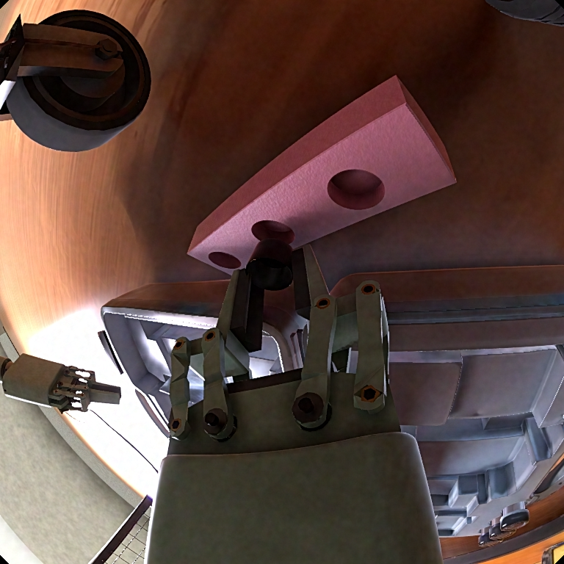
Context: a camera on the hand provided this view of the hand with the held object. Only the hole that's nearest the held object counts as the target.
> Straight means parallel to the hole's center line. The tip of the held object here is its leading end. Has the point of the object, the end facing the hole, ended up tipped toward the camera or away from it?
Away from it

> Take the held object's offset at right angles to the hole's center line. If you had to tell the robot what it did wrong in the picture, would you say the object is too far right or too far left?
I'd say it's too far right.

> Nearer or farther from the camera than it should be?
farther

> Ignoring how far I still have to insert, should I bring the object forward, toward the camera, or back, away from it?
I should bring it forward.

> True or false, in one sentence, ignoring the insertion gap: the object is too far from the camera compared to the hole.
True, it is too far from the camera.
